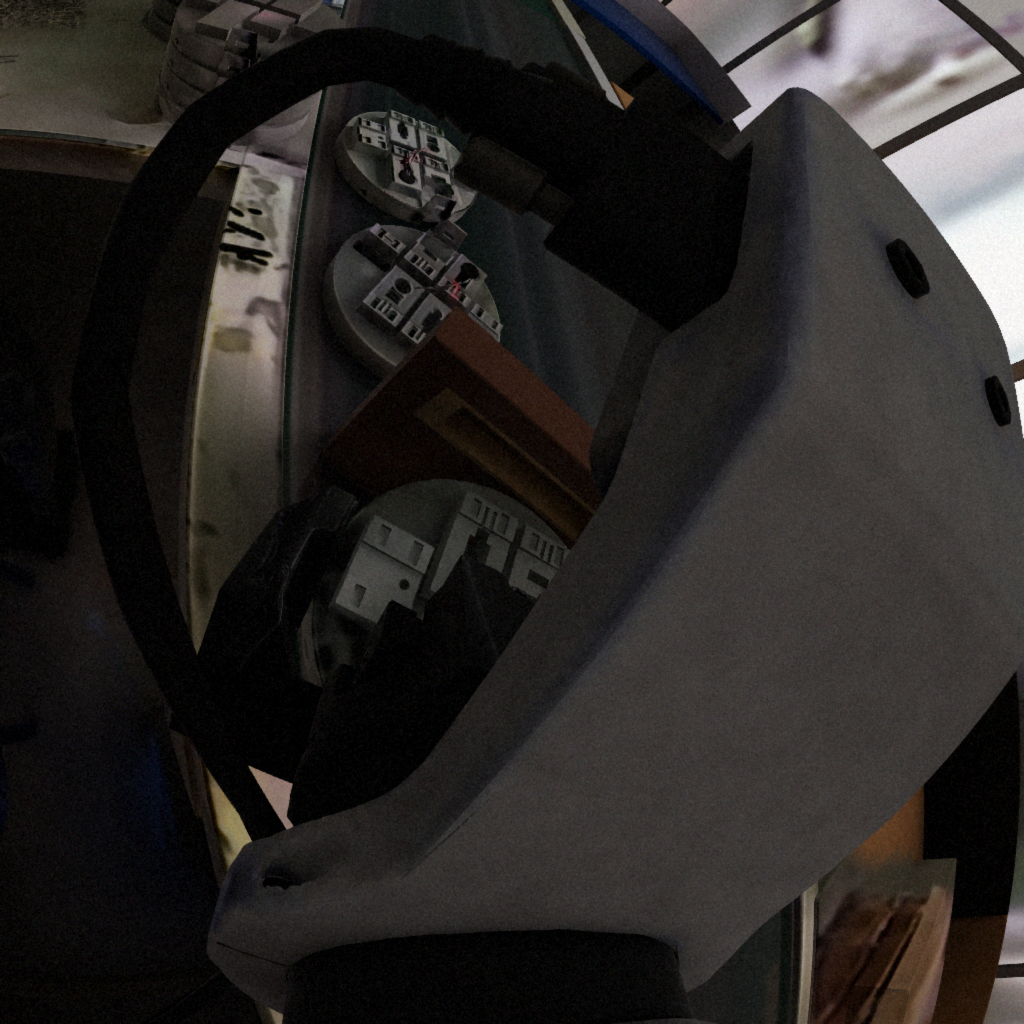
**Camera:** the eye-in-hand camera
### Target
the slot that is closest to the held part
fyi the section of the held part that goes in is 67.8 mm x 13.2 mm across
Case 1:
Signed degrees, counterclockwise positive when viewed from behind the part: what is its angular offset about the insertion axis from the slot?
+7
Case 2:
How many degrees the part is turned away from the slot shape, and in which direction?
7° counterclockwise
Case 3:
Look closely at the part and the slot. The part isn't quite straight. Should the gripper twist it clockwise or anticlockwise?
clockwise
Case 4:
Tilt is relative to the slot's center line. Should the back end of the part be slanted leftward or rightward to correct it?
It should be slanted leftward.
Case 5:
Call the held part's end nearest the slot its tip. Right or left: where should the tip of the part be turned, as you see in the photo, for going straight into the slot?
right
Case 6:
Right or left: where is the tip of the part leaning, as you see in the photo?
left
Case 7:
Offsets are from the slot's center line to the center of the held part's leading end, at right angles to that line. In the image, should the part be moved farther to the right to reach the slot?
Yes
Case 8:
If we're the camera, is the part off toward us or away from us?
away from us
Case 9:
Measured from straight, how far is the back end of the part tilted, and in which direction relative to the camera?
2°, toward the camera
